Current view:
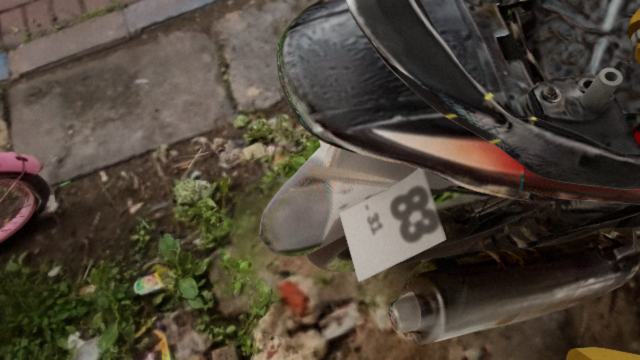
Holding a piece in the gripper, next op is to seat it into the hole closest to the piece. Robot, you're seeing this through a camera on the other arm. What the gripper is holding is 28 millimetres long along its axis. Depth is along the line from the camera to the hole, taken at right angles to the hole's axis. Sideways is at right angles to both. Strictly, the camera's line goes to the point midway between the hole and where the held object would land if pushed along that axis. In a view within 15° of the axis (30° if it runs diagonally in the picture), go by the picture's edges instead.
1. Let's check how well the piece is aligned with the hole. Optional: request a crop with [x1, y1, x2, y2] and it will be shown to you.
[540, 10, 640, 110]
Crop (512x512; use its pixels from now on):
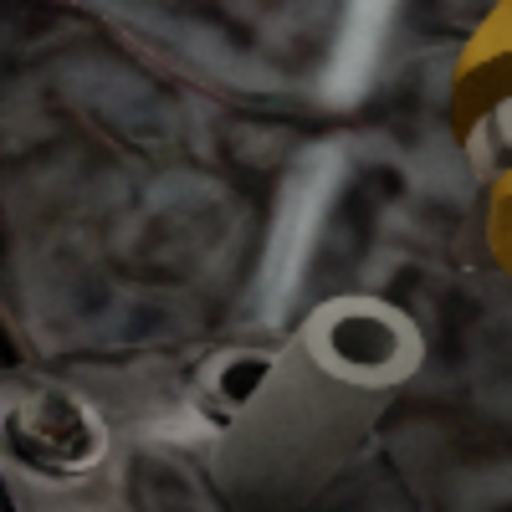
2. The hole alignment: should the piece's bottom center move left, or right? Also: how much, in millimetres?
Left, 4.8 mm
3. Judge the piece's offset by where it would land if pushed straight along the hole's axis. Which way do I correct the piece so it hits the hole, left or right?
left
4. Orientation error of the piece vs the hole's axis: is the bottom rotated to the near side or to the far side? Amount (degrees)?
Unclear from this view: probably between 11.0° to the near side and 17.0° to the far side. A closer look or another angle would help.
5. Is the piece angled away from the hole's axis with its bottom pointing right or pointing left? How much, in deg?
Can't tell exactly from this view: somewhere between 3.0° left and 25.0° right. A closer look or another angle would help.
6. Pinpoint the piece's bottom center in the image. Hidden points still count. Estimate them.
(481, 254)
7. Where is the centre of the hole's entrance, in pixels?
(363, 340)
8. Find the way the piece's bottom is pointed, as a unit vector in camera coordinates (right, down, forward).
[0.28, 0.38, 0.88]
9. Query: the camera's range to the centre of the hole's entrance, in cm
39.8 cm
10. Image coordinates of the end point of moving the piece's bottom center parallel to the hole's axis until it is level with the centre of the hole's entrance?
(403, 350)
